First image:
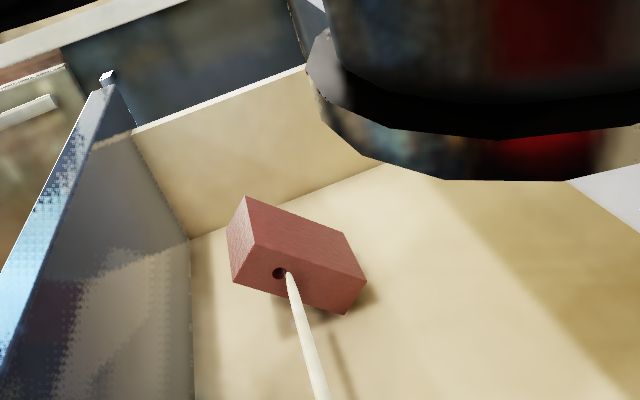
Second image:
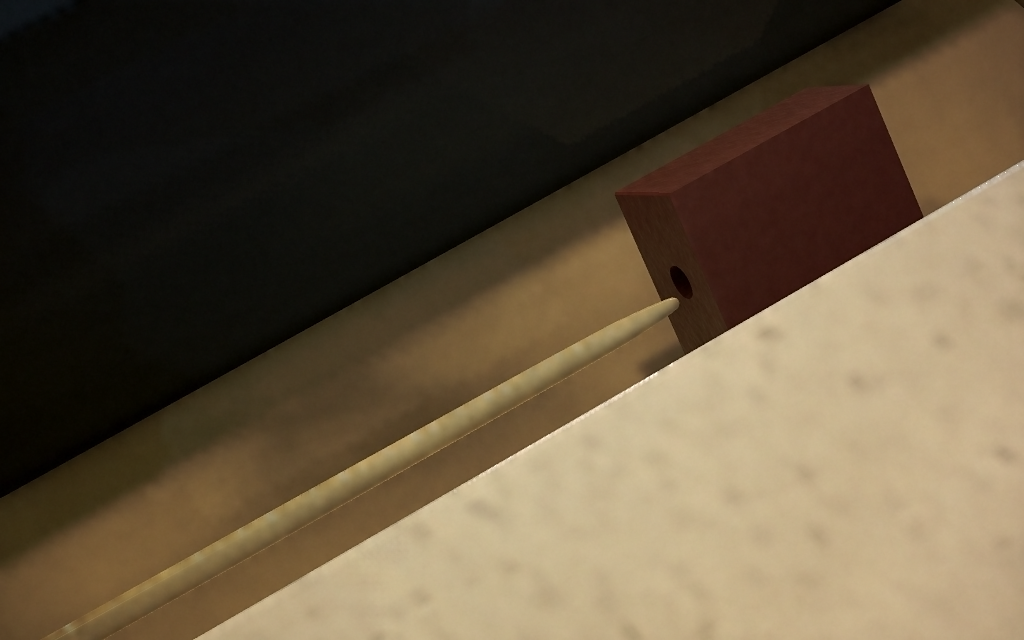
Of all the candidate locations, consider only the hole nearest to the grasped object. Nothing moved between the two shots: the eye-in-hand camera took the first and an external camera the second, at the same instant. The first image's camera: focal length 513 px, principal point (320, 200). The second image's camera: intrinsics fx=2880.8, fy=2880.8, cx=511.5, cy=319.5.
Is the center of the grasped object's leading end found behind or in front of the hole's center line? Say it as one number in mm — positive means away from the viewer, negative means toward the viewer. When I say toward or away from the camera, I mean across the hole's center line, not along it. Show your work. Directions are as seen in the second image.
The second image: leading end at (677, 301), hole at (681, 282)
The first image: leading end at (287, 273), hole at (279, 273)
Let g be the gap along the axis, d the offset away from the second image's camera, and s the offset downward in the second image
s ≈ 3.1 mm
In the second image it looks 2.6 mm out along the axis: 0.92 g + 0.39 d = 2.6
In the first image it looks 1.1 mm out along the axis: 0.61 g + 0.72 d + 0.33 s = 1.1
Solving: g = 4.3 mm, d = -3.6 mm
=> -3.6
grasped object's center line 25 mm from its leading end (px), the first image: (296, 303)
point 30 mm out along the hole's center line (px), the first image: (289, 310)
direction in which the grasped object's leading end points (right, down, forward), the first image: [-0.22, -0.48, 0.85]
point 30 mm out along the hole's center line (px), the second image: (565, 347)
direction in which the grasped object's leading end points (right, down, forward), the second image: [0.83, -0.45, 0.34]
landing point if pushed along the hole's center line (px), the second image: (694, 291)
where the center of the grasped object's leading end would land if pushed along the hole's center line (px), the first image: (286, 268)
